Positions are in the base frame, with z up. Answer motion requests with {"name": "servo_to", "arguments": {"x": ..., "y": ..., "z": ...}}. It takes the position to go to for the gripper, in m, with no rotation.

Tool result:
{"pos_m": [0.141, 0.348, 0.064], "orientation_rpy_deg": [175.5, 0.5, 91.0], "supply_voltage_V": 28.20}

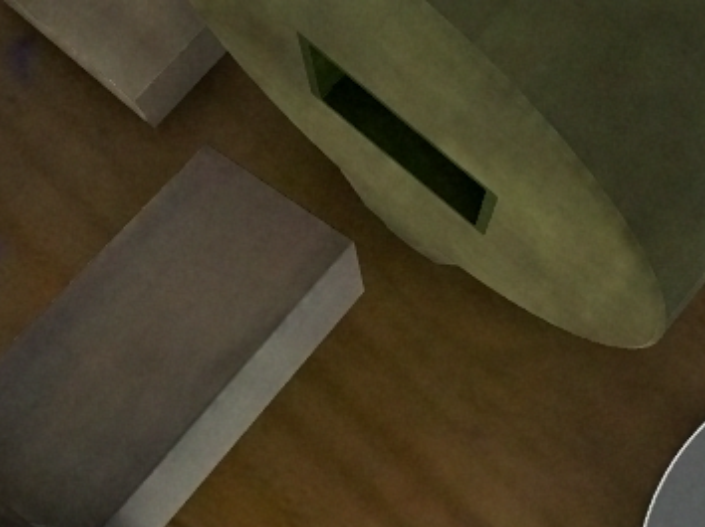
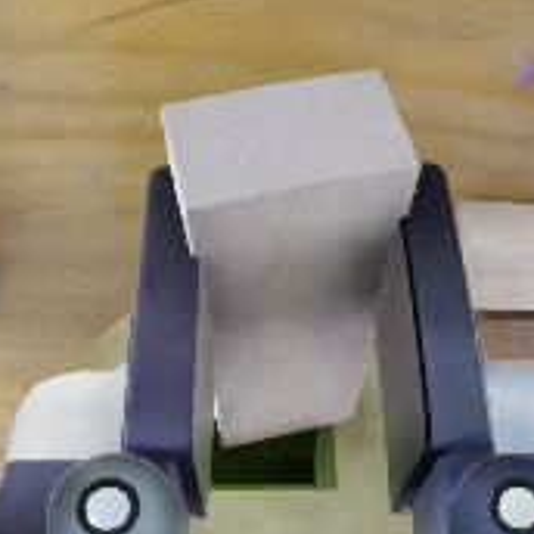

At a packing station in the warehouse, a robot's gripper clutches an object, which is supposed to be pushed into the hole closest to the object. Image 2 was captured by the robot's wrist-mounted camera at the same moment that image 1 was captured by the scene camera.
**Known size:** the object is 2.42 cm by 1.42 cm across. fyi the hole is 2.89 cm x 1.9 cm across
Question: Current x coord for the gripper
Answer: 0.141
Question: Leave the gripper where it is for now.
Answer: {"name": "servo_to", "arguments": {"x": 0.141, "y": 0.348, "z": 0.064}}
